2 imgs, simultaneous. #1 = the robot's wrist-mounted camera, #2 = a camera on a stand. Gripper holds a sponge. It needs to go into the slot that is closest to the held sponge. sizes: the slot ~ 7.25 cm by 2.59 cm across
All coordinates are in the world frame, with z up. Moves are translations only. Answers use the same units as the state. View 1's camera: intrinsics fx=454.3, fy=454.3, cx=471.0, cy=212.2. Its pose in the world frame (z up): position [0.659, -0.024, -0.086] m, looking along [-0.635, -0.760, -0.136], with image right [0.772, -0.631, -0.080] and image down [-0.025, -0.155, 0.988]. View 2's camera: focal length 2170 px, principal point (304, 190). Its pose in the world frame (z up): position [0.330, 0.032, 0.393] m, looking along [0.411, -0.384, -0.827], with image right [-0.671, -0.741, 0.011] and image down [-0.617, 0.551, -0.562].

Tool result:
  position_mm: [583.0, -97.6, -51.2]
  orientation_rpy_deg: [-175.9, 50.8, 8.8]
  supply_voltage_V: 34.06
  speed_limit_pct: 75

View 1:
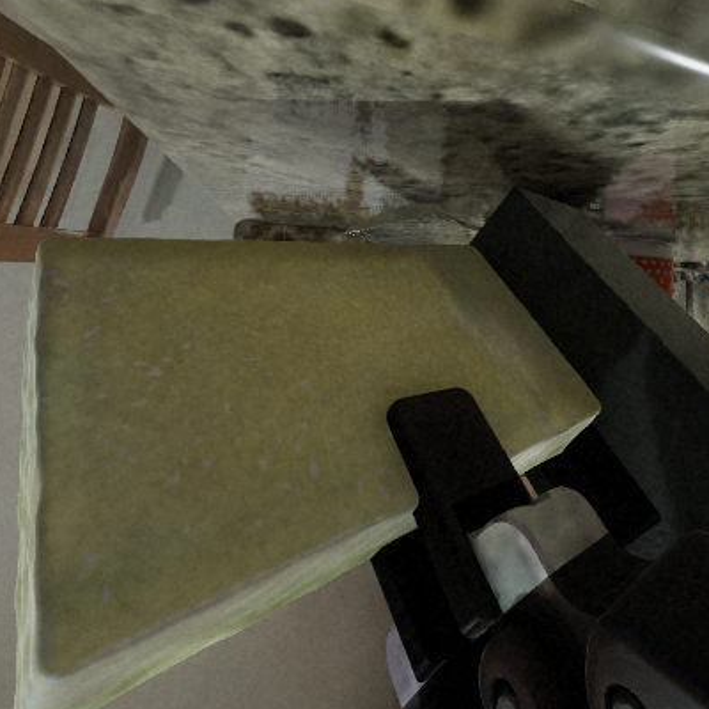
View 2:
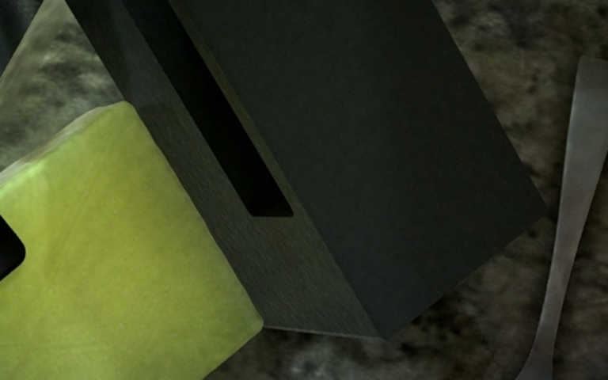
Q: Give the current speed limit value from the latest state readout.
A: 75%

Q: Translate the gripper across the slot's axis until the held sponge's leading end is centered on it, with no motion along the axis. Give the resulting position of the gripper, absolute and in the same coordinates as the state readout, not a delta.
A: [591.3, -97.6, -21.8]

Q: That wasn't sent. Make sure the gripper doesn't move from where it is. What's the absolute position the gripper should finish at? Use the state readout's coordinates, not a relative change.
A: [583.0, -97.6, -51.2]
